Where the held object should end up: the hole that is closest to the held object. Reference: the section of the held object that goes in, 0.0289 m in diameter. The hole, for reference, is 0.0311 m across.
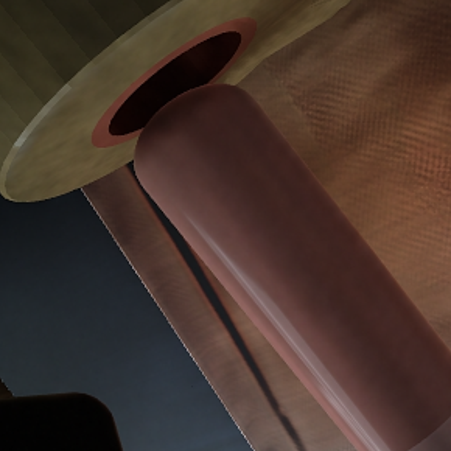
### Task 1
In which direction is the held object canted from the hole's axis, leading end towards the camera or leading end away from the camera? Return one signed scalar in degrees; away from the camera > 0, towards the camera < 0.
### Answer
5
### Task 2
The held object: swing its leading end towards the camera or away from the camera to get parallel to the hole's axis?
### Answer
towards
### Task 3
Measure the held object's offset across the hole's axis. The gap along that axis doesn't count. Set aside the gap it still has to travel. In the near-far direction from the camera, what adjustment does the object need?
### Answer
Move it nearer the camera.
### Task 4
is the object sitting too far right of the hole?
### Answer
no
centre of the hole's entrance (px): [176, 85]
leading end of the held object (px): [172, 108]
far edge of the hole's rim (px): [187, 100]
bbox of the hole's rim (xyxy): [108, 31, 241, 135]
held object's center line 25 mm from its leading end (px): [250, 206]
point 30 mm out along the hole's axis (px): [275, 211]
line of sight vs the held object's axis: 73 degrees
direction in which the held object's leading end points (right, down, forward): [-0.61, -0.78, -0.11]
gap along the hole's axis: 1 mm
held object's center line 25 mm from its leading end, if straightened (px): [250, 207]
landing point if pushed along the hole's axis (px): [168, 103]
